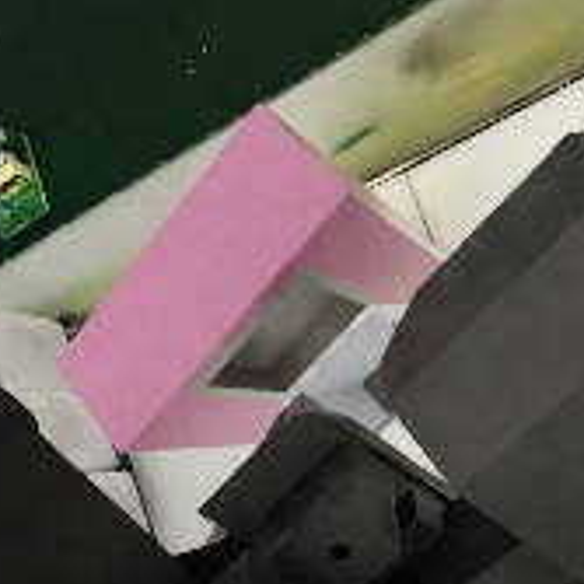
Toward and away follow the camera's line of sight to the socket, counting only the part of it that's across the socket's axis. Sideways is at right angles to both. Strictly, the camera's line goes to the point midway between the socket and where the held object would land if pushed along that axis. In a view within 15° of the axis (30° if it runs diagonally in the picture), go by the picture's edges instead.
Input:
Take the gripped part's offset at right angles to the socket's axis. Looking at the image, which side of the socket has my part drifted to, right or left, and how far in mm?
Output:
Right, 14.1 mm

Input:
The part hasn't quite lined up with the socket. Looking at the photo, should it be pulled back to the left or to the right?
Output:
It should be pulled back to the left.

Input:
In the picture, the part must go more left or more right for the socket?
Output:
More left

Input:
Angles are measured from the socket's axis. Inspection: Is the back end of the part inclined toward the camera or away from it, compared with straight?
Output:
The back end is inclined 4° away from the camera.

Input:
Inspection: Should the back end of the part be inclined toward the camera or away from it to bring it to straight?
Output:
The back end should be inclined 4° toward the camera.

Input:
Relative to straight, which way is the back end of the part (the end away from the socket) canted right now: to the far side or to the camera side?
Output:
Far side
